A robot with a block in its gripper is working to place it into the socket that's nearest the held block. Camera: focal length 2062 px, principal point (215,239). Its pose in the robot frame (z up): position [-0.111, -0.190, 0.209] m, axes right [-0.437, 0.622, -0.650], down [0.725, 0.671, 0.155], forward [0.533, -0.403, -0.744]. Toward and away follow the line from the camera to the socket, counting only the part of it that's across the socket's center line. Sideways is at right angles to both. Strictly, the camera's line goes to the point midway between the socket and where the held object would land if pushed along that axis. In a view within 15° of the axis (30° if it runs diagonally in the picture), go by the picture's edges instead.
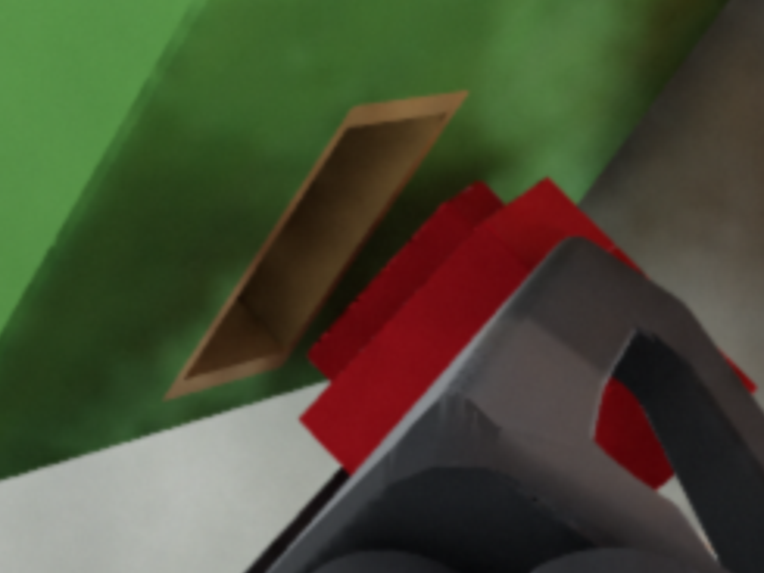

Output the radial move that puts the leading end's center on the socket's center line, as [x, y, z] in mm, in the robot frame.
[-2.6, 0.0, 11.3]
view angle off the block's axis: 83.9°

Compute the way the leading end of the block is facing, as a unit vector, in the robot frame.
[-0.13, -0.97, 0.20]

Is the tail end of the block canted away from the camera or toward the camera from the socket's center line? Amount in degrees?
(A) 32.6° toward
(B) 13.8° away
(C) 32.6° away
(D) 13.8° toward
B

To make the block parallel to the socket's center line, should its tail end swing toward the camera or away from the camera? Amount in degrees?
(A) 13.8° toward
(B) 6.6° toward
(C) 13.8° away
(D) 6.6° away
A
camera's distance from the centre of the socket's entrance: 19.9 cm
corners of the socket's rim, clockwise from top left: (347,127), (448,112), (285,351), (182,380)
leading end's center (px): (389,267)
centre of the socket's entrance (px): (314,247)

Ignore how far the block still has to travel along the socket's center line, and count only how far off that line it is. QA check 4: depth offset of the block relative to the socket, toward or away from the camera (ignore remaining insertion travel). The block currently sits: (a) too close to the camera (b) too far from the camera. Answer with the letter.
b

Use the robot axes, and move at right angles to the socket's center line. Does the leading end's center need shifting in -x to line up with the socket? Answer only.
yes
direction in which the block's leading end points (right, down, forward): [-0.68, -0.71, 0.17]

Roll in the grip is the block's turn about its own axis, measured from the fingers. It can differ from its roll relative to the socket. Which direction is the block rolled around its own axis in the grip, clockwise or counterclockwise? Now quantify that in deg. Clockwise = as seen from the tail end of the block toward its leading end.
counterclockwise, 3.6°
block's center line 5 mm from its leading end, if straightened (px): (422,301)
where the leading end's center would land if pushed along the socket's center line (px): (371,248)
